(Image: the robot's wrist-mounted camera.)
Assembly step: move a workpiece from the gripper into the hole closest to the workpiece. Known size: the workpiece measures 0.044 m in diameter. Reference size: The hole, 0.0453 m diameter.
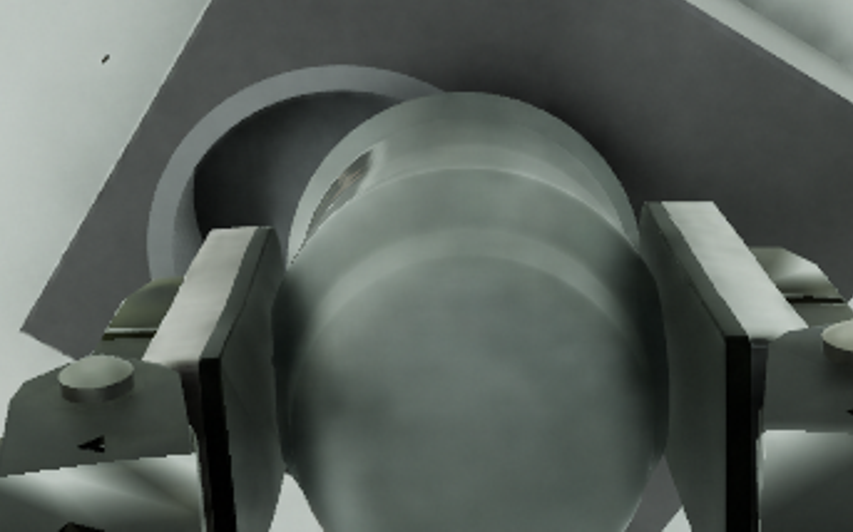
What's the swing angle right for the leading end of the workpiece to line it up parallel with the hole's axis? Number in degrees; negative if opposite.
-2
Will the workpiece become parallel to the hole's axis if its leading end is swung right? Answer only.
No
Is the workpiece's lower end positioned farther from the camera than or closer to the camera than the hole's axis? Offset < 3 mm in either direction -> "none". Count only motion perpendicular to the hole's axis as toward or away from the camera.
none
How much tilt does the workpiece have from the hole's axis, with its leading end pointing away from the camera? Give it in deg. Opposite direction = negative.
+13
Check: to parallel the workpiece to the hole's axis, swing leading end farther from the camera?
No
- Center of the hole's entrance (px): (343, 254)
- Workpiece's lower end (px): (462, 264)
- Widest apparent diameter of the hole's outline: 345 px
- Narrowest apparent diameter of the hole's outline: 313 px
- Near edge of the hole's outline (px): (341, 90)
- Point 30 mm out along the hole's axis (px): (333, 366)
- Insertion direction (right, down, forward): [0.04, -0.33, 0.94]
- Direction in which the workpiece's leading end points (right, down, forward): [0.08, -0.11, 0.99]
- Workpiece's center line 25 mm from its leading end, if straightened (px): (472, 360)
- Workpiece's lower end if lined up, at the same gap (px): (341, 275)
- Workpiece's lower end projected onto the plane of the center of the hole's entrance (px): (460, 244)
